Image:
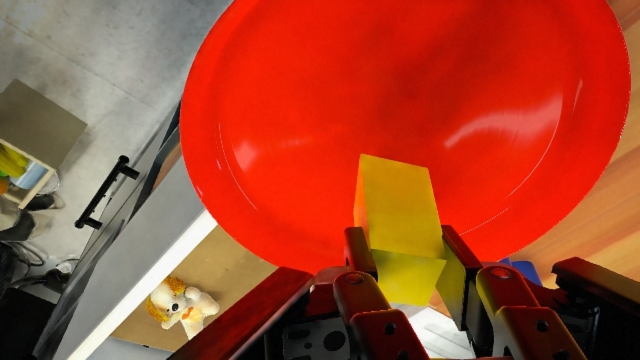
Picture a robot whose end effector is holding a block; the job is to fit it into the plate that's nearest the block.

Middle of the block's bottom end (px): (388, 191)
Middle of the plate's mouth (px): (397, 161)
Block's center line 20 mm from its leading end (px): (394, 233)
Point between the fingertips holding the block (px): (396, 248)
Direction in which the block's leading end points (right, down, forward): [-0.03, -0.79, 0.62]
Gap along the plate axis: 14.4 mm
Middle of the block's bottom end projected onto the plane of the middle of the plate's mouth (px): (384, 168)
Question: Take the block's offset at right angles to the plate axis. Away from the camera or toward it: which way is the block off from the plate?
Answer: away
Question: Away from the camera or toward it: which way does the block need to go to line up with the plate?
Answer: toward
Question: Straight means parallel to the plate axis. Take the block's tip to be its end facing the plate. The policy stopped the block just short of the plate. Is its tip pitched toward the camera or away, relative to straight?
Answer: Its tip is pitched toward the camera.
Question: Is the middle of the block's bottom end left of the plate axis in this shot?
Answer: Yes
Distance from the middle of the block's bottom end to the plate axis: 6.6 mm
